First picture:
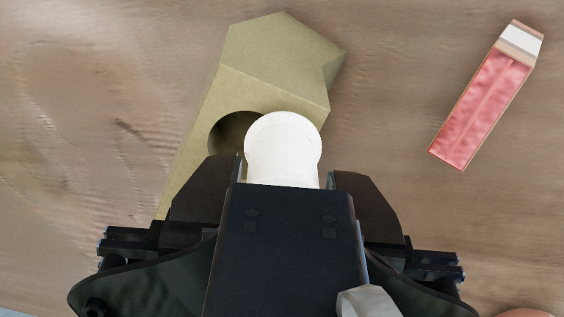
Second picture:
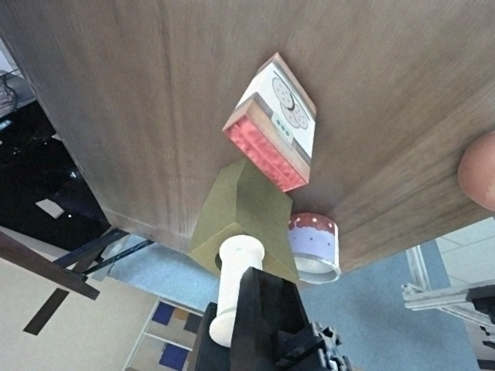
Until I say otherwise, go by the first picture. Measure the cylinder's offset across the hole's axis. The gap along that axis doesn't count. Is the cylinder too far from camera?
No
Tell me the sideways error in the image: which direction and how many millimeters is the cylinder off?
Right, 14.5 mm
